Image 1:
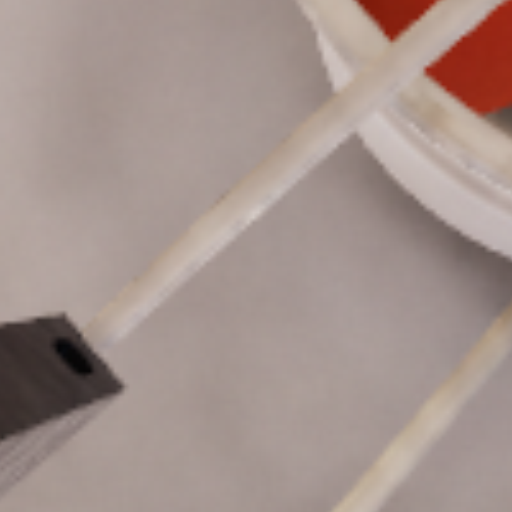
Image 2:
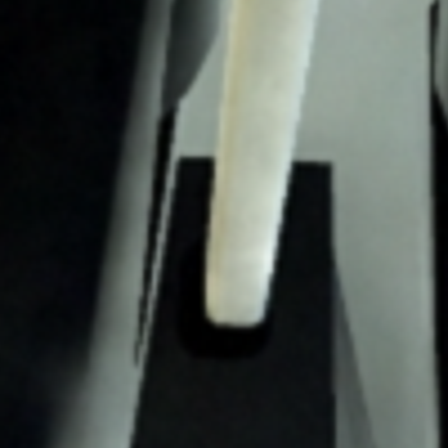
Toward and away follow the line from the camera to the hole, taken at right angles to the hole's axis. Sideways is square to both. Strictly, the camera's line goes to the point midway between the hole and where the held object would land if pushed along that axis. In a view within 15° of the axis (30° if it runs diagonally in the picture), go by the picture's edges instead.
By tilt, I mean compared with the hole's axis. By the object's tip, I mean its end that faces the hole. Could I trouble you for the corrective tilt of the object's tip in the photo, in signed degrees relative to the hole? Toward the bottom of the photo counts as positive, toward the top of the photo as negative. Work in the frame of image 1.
-2°
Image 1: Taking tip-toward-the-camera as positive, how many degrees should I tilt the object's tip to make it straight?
4 degrees
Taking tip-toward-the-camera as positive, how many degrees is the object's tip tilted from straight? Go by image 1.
-4 degrees
